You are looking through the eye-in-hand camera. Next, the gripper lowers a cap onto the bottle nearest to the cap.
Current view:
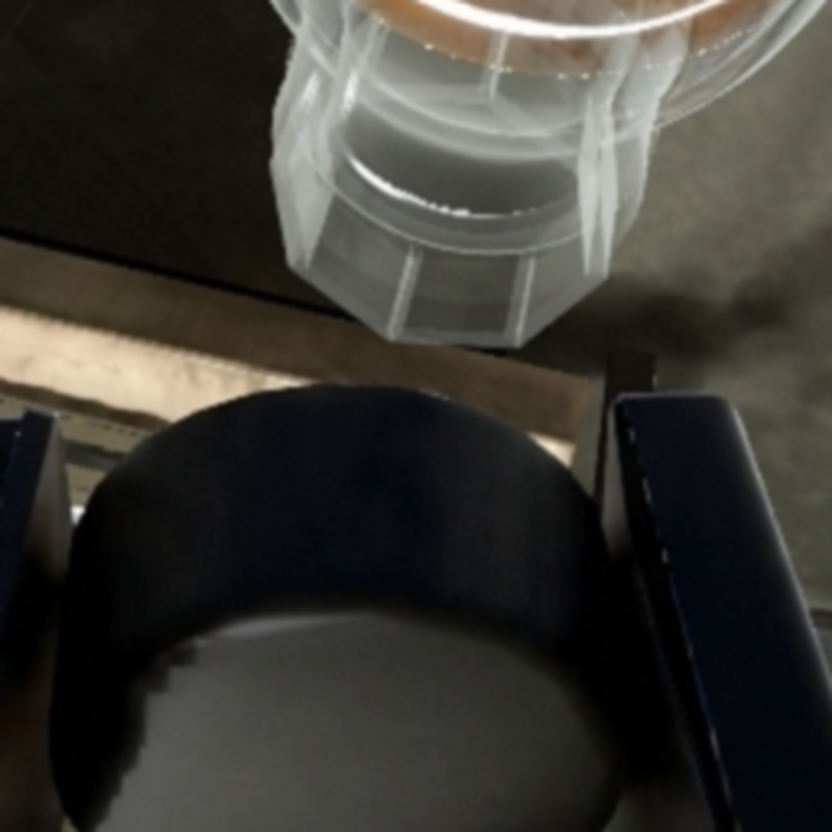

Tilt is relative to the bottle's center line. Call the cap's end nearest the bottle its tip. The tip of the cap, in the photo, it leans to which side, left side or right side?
left

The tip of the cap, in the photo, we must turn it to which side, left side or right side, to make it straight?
right

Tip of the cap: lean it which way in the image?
Right

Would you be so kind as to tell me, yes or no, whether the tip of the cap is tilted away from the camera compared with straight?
Yes
